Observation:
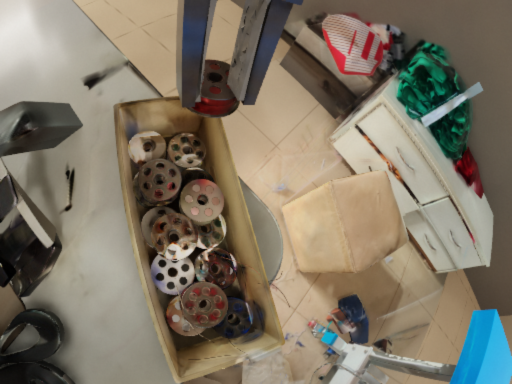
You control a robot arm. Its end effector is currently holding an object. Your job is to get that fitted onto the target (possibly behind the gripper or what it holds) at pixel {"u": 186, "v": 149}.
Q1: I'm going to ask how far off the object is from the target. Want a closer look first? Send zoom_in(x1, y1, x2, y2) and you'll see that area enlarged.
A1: zoom_in(110, 40, 280, 210)
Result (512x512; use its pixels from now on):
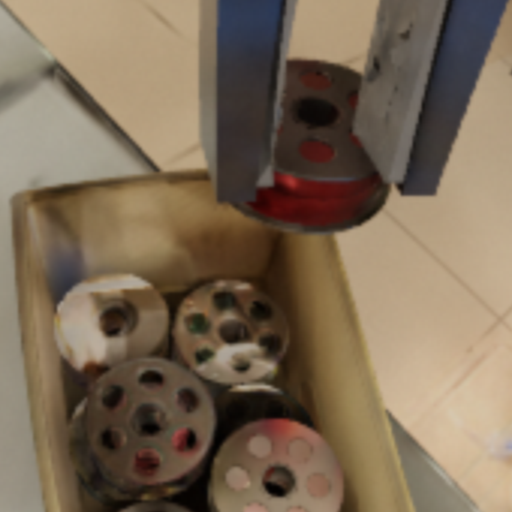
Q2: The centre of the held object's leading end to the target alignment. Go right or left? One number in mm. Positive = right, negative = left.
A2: -4
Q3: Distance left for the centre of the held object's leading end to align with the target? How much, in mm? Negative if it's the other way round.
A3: +4
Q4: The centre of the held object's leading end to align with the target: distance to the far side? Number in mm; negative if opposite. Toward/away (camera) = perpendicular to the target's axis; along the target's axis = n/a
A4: +5
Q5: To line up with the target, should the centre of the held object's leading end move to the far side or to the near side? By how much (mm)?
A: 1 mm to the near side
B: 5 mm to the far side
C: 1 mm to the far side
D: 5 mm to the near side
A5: B
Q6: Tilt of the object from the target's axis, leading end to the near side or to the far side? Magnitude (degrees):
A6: 7° to the near side
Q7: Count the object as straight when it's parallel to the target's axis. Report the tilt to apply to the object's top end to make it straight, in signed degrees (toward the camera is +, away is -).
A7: +7°
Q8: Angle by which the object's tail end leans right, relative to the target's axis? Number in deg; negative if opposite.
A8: -3
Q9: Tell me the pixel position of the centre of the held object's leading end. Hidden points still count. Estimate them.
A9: (302, 170)
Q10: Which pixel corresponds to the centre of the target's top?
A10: (231, 330)
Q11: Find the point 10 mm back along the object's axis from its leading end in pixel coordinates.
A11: (315, 118)
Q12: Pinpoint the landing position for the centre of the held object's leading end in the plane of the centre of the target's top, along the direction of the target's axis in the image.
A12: (246, 352)
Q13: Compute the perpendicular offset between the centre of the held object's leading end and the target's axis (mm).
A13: 6
